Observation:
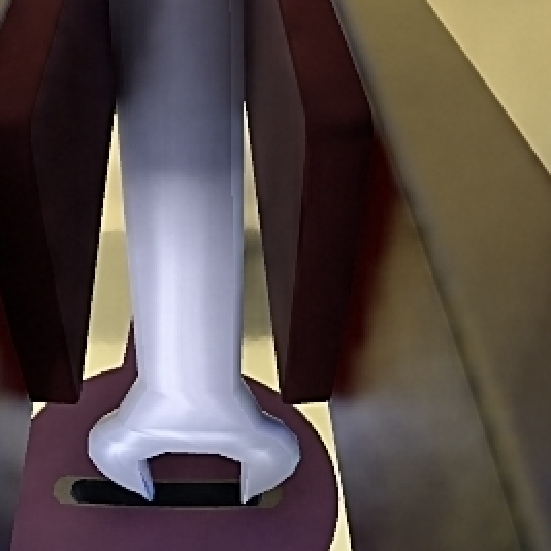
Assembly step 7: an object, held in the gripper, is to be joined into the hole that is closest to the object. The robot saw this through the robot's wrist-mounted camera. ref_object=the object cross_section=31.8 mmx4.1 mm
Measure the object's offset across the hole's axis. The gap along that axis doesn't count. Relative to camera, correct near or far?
Far
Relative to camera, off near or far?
Near
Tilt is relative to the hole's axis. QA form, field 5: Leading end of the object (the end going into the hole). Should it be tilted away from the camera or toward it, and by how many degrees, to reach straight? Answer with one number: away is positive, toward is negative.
6°
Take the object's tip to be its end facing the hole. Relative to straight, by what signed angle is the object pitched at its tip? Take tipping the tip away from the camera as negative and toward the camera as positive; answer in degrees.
+6°
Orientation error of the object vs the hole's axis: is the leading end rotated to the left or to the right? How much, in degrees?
Left, 1 degree
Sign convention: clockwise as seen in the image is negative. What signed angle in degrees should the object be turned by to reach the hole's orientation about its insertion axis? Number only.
3
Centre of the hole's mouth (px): (167,494)
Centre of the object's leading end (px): (196,496)
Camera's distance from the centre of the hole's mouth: 14.7 cm
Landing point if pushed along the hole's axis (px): (196,502)
